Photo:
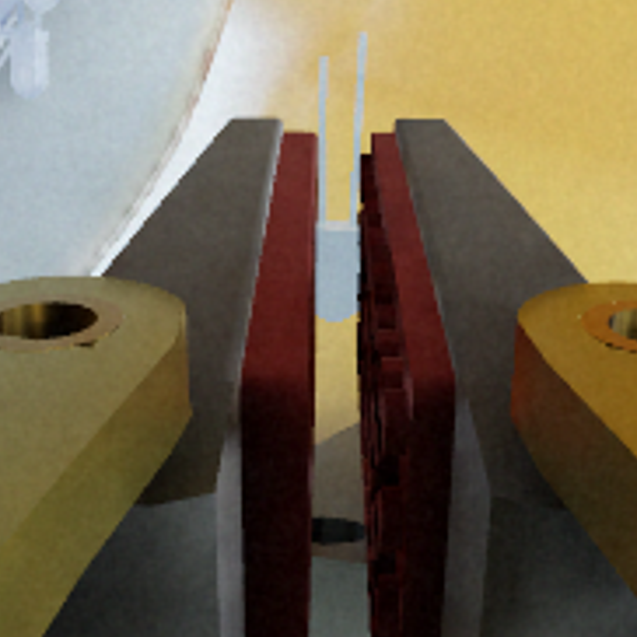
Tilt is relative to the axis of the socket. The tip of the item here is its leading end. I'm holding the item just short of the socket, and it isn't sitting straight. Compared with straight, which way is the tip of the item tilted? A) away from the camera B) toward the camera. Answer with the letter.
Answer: A

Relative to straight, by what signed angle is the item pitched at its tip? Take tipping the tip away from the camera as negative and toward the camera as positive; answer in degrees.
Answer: -5.5°

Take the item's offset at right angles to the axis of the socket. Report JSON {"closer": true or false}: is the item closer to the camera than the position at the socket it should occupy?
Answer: {"closer": true}

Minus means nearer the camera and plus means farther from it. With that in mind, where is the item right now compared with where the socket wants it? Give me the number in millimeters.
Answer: -6 mm

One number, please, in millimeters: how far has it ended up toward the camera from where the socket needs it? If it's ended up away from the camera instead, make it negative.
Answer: +6 mm
